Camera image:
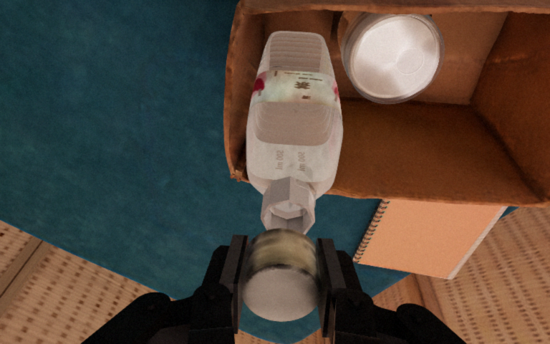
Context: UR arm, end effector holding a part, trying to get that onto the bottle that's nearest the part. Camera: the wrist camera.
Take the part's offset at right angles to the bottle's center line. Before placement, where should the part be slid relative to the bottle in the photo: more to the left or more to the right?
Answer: It should be slid more to the right.
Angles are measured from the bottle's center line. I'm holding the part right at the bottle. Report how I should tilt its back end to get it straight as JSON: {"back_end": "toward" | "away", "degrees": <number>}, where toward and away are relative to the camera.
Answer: {"back_end": "away", "degrees": 10}
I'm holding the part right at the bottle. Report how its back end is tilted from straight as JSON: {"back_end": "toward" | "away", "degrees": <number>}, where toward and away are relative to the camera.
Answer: {"back_end": "toward", "degrees": 10}
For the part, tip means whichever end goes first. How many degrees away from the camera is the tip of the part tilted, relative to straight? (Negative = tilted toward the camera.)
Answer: 10°
